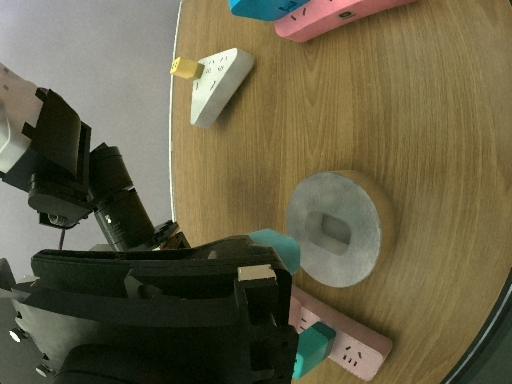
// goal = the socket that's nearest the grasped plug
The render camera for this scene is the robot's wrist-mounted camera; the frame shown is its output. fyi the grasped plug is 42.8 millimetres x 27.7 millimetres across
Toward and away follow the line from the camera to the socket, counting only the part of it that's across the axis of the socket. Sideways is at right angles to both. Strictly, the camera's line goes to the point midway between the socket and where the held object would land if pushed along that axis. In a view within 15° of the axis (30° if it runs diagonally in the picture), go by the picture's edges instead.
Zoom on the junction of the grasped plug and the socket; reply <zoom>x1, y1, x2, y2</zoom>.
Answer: <zoom>240, 180, 360, 300</zoom>
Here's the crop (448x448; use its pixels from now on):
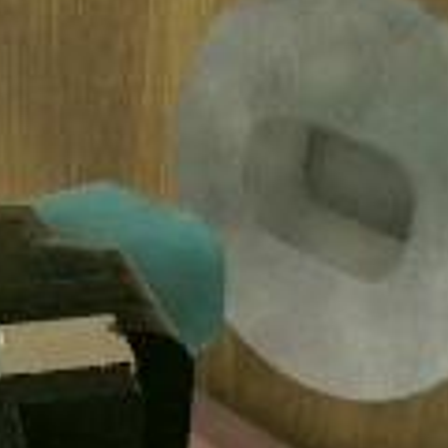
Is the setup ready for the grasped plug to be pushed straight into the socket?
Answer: Not yet. Turn the grasped plug 6° clockwise, as seen from its back end. Shift the grasped plug 0.0219 m toward the camera. Then slide it straight in.
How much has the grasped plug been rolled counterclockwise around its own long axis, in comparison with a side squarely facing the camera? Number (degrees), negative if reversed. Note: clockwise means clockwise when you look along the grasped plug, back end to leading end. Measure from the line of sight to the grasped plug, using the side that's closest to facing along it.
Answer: -32
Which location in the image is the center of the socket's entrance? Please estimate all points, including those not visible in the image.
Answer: (321, 195)
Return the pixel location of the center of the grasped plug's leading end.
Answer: (207, 241)
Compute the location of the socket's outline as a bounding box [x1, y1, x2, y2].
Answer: [242, 111, 414, 281]
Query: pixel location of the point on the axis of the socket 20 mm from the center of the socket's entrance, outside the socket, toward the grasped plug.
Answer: (258, 220)
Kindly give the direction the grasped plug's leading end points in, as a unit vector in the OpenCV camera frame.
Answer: [0.82, -0.11, 0.56]
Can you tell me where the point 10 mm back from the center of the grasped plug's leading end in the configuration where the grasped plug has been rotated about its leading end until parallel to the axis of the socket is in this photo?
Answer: (173, 253)
